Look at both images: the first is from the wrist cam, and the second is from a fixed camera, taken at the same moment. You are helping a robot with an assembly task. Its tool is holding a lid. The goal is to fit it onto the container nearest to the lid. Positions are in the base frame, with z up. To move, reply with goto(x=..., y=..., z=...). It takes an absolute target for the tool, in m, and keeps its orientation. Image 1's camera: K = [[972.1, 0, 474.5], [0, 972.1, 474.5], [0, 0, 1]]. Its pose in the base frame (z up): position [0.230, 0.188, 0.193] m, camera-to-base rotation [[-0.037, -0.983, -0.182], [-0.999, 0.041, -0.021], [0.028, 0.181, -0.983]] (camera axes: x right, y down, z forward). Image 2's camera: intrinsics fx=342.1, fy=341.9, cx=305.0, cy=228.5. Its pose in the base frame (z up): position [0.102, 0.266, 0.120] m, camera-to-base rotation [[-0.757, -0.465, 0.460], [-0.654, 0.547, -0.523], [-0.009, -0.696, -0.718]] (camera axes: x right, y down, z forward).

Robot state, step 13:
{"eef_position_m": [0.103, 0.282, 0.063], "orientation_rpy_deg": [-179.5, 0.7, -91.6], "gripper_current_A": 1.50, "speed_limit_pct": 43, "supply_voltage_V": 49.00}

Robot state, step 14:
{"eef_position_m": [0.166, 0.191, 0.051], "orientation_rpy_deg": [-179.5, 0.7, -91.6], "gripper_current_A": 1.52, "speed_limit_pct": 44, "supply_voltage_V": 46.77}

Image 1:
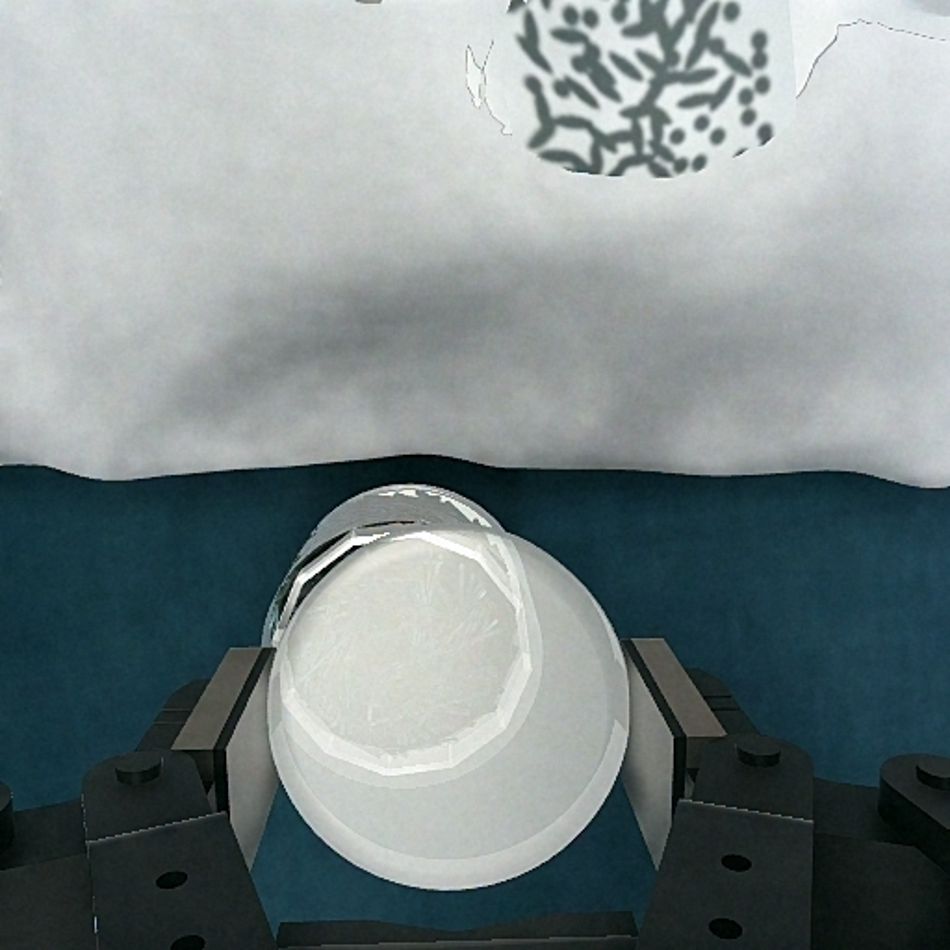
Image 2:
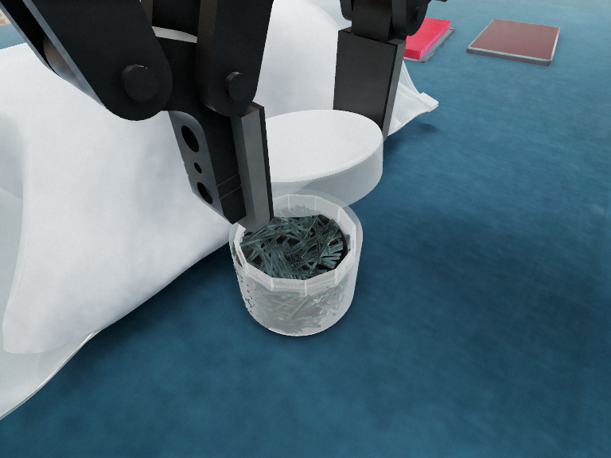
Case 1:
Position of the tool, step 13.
[0.103, 0.282, 0.063]
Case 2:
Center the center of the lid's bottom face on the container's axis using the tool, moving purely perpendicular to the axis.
goto(x=0.163, y=0.200, z=0.051)
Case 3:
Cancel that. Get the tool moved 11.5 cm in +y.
goto(x=0.166, y=0.306, z=0.051)
